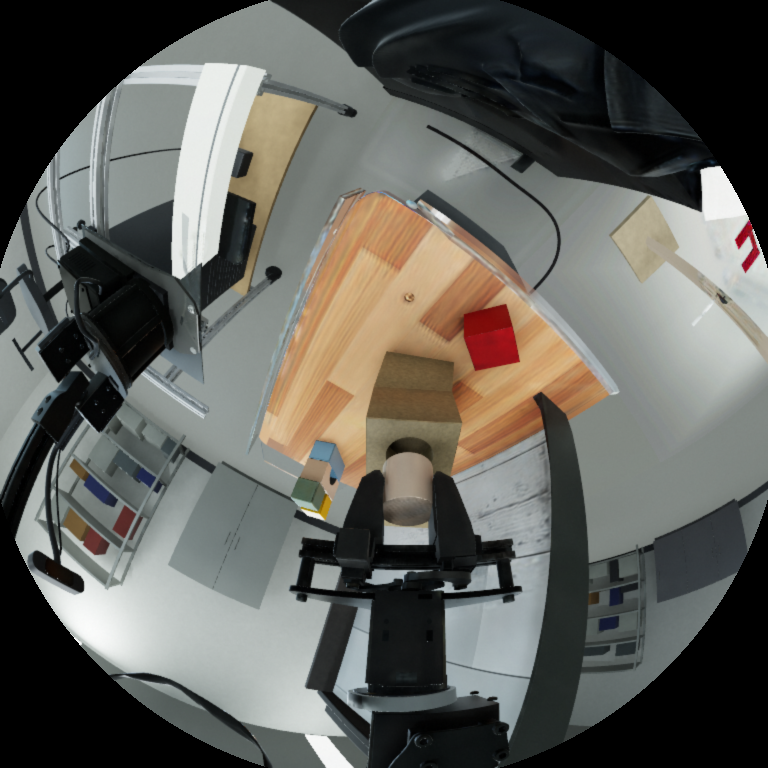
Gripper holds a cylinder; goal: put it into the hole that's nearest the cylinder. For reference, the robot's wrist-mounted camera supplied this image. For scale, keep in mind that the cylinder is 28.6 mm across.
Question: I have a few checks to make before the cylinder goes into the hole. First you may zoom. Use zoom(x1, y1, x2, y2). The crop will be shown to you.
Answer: zoom(340, 410, 490, 560)
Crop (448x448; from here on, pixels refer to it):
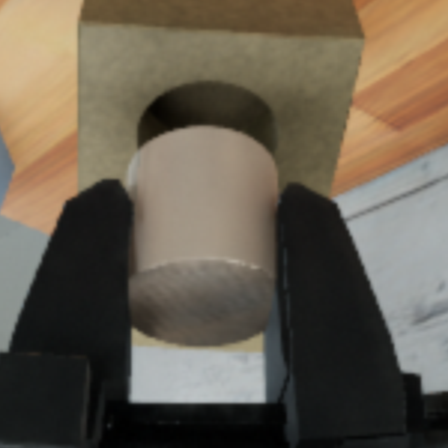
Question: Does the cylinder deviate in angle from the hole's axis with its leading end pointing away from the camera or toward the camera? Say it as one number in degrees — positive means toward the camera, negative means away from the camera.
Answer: 6
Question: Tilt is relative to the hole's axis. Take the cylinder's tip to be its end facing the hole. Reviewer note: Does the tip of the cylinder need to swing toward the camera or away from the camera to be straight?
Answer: The tip needs to swing 6° away from the camera.
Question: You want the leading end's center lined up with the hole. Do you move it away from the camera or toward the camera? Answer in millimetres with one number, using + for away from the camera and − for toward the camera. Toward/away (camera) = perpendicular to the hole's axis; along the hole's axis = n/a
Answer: 1.4
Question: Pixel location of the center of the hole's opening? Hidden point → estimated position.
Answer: (207, 138)
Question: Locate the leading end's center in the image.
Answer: (202, 176)
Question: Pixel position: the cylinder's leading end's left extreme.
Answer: (127, 177)
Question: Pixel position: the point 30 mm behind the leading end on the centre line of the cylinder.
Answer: (202, 307)
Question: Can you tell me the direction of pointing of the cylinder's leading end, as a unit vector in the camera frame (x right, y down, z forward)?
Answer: [0.06, -0.51, 0.86]
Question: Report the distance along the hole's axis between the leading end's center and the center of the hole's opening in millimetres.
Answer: 13.5 mm
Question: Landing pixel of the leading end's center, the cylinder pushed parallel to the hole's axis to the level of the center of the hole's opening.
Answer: (202, 133)
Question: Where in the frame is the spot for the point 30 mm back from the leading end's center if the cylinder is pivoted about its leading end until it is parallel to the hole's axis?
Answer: (200, 295)
